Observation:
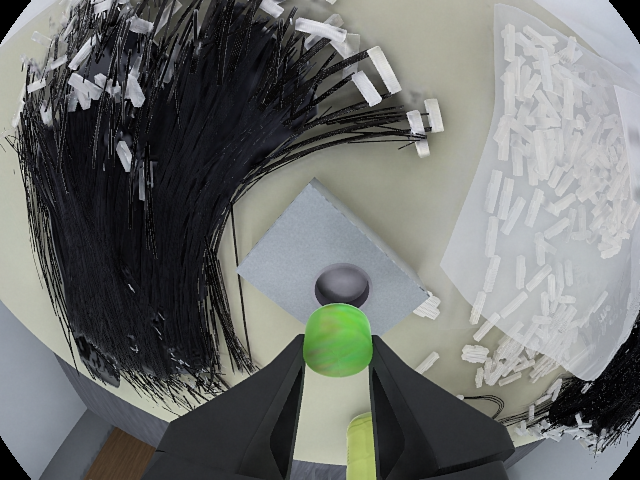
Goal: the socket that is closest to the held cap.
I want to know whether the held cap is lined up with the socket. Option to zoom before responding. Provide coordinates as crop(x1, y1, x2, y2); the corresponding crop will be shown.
crop(300, 220, 430, 350)
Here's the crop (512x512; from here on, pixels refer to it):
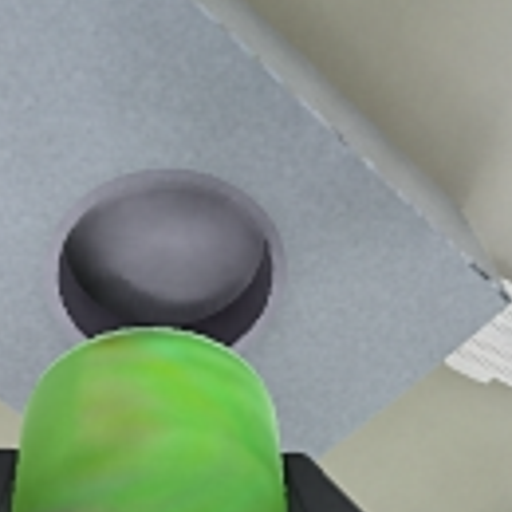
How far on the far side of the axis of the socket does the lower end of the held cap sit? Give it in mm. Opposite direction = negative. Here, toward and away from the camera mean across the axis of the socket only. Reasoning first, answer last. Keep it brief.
Leading end at (149, 426), socket at (165, 278)
Gap along the axis ≈ 31.5 mm
Pushed straight in, it lands at (150, 290)
Its miss has a component of 11.3 px away from the camera
Scale that way ≈ 5.84 px/mm
Offset = 11.3 / 5.84 = 1.9 mm
Final answer: 1.9
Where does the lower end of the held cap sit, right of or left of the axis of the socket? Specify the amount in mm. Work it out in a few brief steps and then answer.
Leading end at (149, 426), socket at (165, 278)
Gap along the axis ≈ 31.5 mm
Pushed straight in, it lands at (150, 290)
Its miss has a component of 15.6 px left
Scale that way ≈ 6.88 px/mm
Offset = 15.6 / 6.88 = 2.3 mm
Final answer: 2.3 mm left
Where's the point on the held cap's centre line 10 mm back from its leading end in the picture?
(148, 483)
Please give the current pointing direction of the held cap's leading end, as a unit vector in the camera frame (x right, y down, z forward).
[0.06, -0.36, 0.93]
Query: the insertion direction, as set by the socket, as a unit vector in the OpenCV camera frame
[0.06, -0.34, 0.94]
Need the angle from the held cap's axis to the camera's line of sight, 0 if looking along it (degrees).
41
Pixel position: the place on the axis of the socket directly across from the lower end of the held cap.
(168, 413)
